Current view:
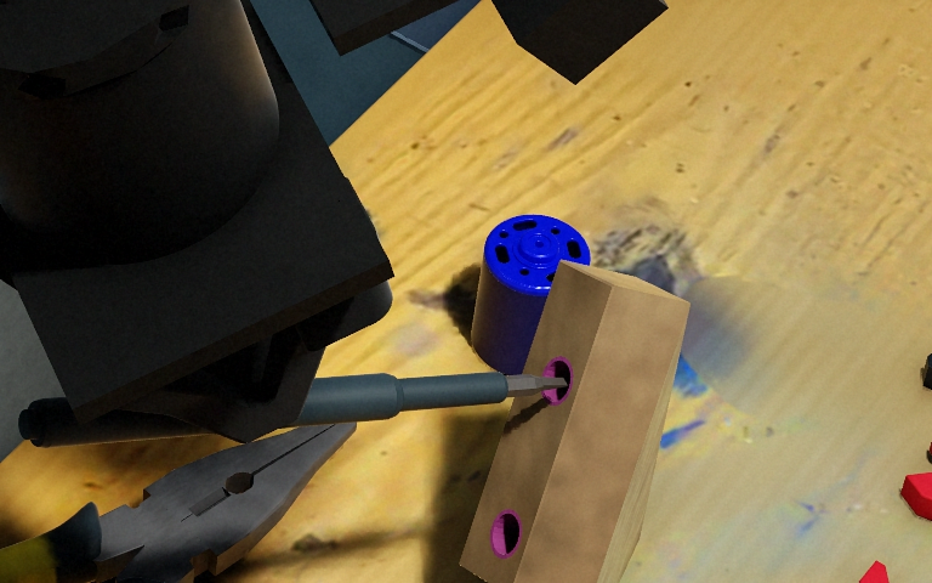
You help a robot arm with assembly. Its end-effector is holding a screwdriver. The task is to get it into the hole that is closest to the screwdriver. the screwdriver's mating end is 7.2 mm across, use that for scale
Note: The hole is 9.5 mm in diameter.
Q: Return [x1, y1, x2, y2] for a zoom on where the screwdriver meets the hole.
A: [440, 300, 610, 470]
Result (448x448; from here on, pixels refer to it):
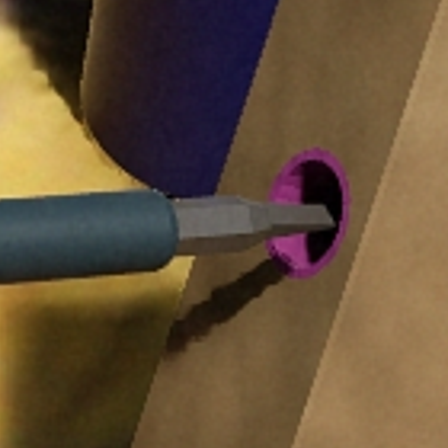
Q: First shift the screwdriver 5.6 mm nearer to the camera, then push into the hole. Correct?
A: No. That move goes the wrong way. Tilt the screwdriver's back end 14° toward the top of the picture and 4° nearer to the camera, pivoting on its leading end. Move the screwdriver 5.6 mm further from the camera. Then slide it straight in.
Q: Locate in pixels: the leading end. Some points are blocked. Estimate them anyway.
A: (328, 216)
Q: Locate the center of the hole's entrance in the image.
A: (306, 213)
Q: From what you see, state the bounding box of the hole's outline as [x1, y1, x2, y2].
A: [271, 159, 342, 268]
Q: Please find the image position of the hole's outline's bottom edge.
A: (295, 267)
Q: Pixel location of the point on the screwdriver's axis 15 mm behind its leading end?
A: (183, 227)
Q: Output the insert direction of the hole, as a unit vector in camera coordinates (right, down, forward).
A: [0.77, 0.17, 0.61]
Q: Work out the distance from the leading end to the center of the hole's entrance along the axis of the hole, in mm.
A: 2.1
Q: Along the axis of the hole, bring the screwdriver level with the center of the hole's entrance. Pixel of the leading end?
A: (347, 220)
